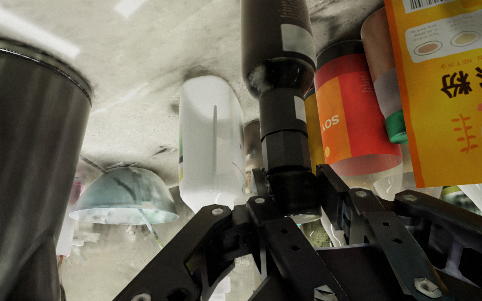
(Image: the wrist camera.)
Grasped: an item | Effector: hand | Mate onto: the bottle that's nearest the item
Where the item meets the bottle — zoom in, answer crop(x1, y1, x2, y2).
crop(240, 140, 340, 240)
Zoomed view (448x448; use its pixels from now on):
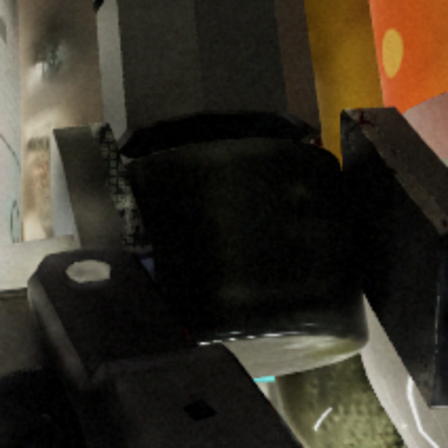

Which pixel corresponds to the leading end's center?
(215, 179)

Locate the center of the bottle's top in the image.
(212, 143)

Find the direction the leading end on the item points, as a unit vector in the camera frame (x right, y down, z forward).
[-0.08, -0.91, 0.40]

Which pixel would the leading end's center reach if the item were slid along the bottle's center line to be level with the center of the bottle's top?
(212, 150)

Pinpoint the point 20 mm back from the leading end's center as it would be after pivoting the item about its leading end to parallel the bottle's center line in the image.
(230, 328)

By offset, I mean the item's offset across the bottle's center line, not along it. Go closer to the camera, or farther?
Closer.

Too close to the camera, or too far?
Too far.

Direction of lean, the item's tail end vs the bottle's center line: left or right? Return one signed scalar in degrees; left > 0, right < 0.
-3

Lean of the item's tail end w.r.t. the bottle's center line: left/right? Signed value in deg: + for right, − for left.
3

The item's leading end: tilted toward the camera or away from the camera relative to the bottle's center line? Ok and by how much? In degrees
Away, 1 degree

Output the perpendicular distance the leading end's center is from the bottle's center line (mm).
4 mm
